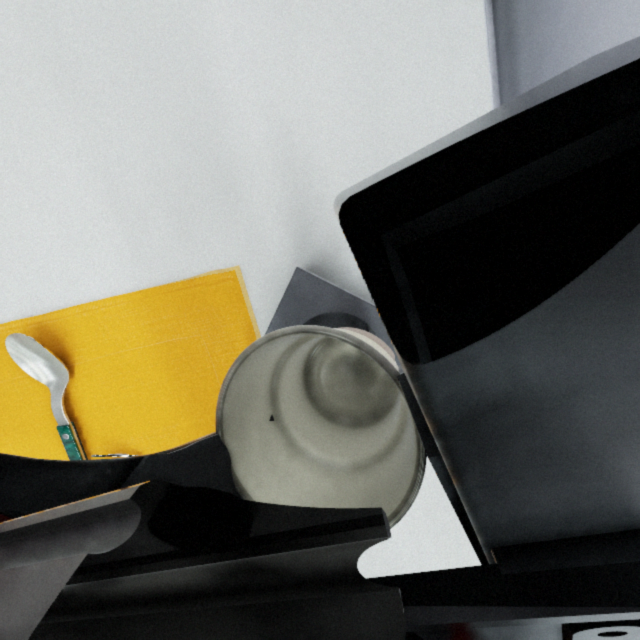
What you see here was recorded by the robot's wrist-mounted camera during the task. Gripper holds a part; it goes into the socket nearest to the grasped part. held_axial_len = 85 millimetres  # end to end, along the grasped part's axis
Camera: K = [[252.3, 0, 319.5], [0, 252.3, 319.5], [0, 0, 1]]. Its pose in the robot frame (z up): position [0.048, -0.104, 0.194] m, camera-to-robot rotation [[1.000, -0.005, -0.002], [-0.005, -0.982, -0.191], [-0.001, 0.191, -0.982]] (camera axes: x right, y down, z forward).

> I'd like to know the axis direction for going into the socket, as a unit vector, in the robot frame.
[0.00, 0.00, -1.00]
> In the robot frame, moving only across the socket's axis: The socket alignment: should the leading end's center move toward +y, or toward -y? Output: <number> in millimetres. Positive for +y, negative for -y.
5.5
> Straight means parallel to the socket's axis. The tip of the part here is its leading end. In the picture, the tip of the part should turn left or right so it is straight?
left
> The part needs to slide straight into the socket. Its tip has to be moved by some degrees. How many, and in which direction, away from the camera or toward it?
13 degrees, toward the camera.
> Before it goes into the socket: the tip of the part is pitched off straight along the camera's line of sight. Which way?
Away from the lens
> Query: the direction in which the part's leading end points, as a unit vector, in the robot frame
[0.28, -0.16, -0.95]
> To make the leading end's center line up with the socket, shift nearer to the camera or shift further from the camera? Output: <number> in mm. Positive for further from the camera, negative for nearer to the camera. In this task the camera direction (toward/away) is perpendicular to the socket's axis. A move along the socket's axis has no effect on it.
-7.1
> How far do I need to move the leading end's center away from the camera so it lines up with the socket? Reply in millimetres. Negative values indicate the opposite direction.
-7.1
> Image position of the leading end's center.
[348, 378]
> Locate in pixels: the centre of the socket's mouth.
[335, 358]
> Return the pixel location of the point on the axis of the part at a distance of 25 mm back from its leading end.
[341, 388]
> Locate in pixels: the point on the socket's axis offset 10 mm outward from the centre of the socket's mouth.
[335, 363]
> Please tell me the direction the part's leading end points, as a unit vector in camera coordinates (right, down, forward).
[0.28, -0.02, 0.96]
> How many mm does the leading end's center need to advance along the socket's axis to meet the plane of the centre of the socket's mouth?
23.4 mm
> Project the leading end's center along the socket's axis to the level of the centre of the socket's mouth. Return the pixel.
[345, 365]
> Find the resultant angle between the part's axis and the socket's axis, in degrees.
19
